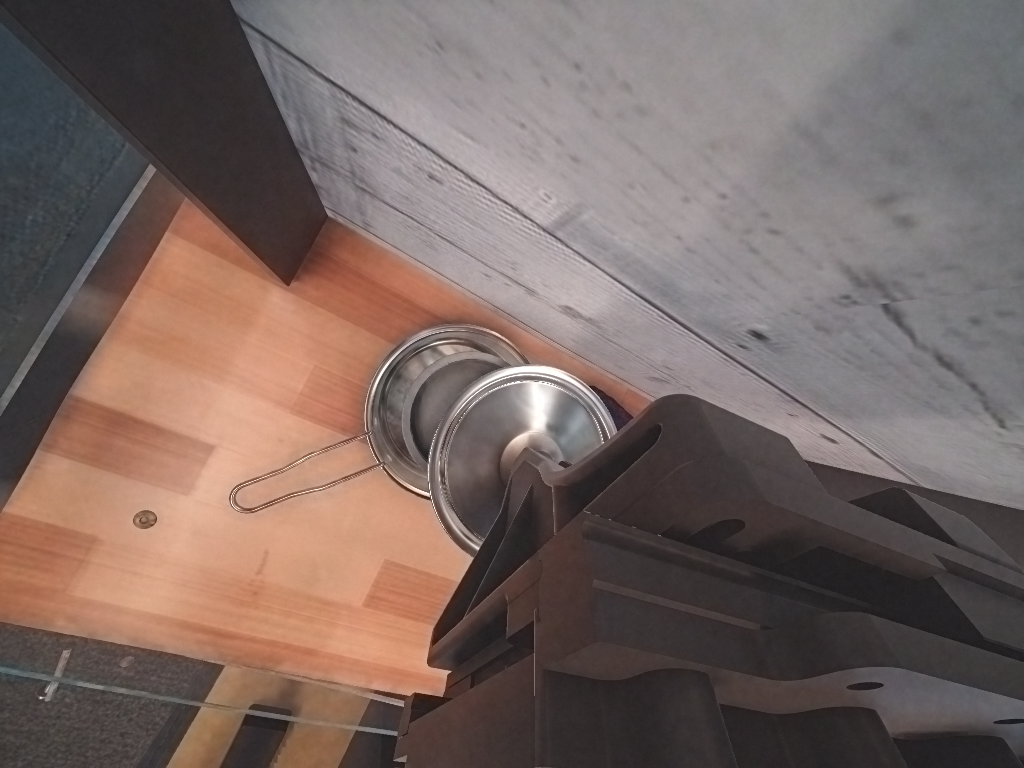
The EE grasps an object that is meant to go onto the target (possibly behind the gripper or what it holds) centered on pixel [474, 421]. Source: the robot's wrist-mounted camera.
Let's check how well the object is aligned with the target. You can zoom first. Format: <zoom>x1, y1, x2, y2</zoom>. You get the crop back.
<zoom>320, 320, 740, 740</zoom>
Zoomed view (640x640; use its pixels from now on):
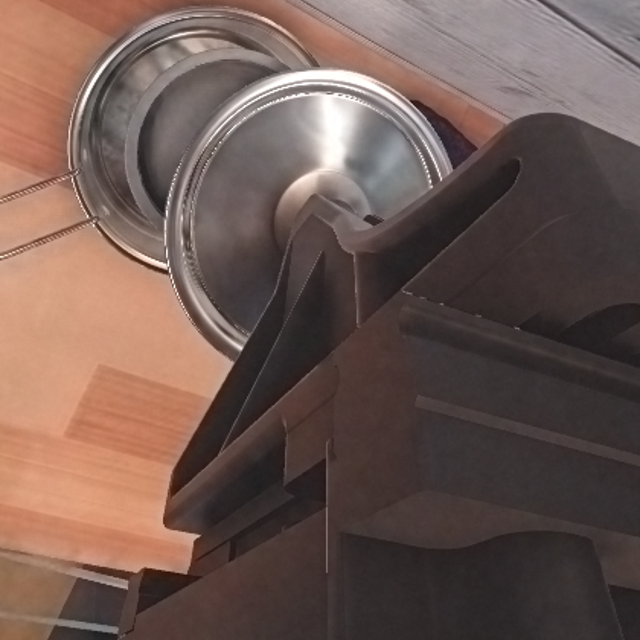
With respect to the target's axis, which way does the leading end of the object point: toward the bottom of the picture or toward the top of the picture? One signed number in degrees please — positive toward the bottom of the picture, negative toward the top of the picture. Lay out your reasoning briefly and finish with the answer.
Leading end at [319, 220]
10 mm back along its center line: [330, 225]
If it were straight, that would be at [331, 228]
The difference has a component of 3.0 px toward the top of the picture
At about 3.32 px/mm, that's 3.0 / 3.32 = 0.9 mm
Its tail end leans asin(0.9 / 10) = 5° that way, so its leading end points toward the bottom of the picture
=> 5
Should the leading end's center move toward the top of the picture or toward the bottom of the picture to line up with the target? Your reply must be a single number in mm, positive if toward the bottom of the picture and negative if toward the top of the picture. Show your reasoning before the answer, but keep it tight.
Leading end at [319, 220], target at [236, 154]
Gap along the axis ≈ 8.6 mm
Pushed straight on, it lands at [310, 213]
Its miss has a component of 63.3 px toward the bottom of the picture
Scale that way ≈ 3.08 px/mm
Offset = 63.3 / 3.08 = 20.6 mm
=> -20.6
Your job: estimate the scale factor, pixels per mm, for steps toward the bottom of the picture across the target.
3.2
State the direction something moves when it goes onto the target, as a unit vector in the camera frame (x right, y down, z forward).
[-0.30, -0.05, 0.95]
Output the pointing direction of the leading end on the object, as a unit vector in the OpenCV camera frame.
[-0.26, 0.04, 0.96]
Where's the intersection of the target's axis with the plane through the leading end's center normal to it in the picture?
[241, 158]
